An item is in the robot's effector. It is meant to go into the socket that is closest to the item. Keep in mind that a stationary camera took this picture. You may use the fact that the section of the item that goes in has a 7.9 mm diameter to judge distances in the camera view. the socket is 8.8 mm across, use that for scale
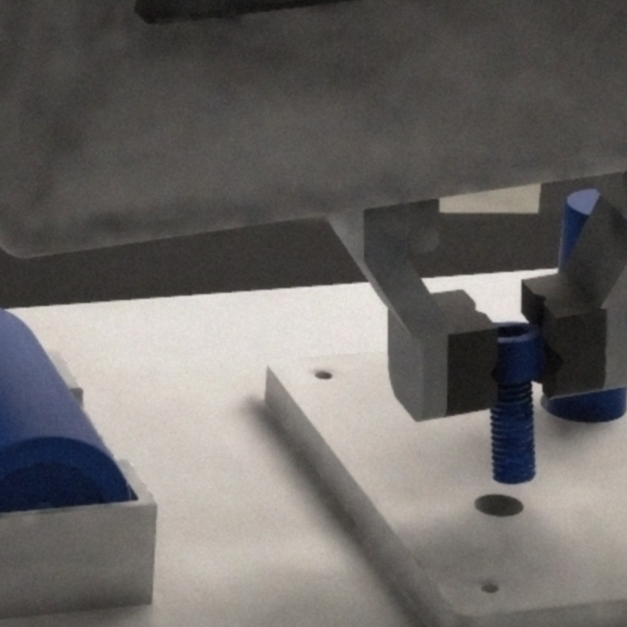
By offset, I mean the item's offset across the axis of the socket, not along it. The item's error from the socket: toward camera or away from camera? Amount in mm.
Away from camera, 2.3 mm.
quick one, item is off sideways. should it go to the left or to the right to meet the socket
to the left
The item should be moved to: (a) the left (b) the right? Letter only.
a
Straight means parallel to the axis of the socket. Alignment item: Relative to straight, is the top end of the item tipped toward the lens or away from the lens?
The top end is tipped 5° away from the lens.
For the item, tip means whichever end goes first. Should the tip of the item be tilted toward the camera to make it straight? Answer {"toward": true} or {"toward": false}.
{"toward": false}
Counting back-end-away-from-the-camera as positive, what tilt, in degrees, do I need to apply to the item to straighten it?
-5 degrees
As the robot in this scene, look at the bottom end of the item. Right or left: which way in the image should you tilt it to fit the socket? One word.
left
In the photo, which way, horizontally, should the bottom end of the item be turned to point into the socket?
Left
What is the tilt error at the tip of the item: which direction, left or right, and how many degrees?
Right, 7°
